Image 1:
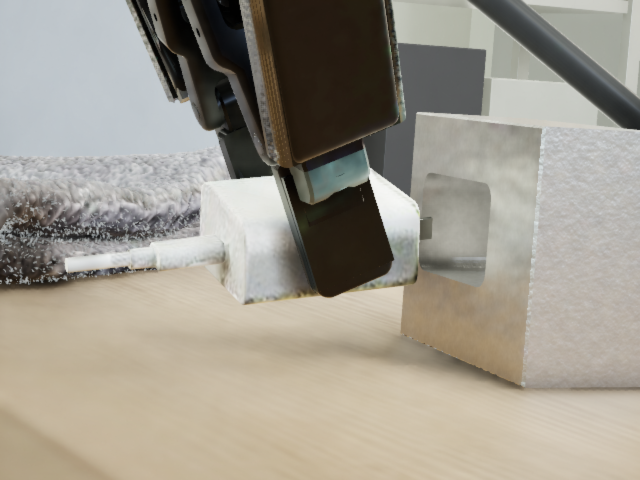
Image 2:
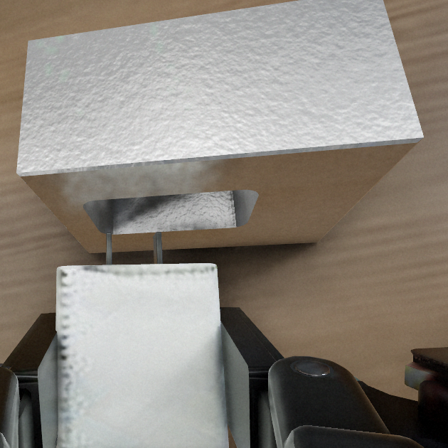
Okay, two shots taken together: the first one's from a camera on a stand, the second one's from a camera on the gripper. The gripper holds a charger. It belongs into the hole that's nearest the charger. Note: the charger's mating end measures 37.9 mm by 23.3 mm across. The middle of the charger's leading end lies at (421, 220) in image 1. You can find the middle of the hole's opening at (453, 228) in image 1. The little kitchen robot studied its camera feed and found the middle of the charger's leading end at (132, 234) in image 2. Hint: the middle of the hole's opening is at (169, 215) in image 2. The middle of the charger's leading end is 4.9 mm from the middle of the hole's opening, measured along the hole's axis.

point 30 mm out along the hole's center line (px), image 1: (348, 225)
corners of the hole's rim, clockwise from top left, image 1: (424, 171), (492, 184), (483, 290), (417, 268)
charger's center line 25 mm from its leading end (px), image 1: (335, 229)
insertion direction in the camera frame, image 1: [0.93, 0.03, 0.35]
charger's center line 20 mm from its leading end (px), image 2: (135, 313)
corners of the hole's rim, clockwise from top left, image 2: (78, 201), (261, 188), (246, 227), (101, 235)
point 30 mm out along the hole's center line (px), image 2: (175, 334)
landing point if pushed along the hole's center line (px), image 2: (132, 216)
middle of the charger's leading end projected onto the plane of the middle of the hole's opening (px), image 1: (438, 220)

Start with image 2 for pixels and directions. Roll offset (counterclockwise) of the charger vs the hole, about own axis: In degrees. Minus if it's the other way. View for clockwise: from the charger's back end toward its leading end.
-12

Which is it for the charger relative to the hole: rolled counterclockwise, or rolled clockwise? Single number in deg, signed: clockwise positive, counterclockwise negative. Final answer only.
12

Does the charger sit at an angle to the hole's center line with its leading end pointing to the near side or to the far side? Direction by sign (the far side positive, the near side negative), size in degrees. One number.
-8

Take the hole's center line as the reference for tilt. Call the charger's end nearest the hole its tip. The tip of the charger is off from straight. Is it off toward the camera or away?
toward

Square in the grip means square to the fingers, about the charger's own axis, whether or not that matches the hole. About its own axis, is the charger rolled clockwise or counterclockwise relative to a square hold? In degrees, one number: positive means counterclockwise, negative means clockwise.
-5

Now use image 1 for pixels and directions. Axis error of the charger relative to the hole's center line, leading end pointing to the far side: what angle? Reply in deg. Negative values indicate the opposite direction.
-1

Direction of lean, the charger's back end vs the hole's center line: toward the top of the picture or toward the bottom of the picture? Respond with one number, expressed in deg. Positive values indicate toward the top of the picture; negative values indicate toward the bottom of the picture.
-8

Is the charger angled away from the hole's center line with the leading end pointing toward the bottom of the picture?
no
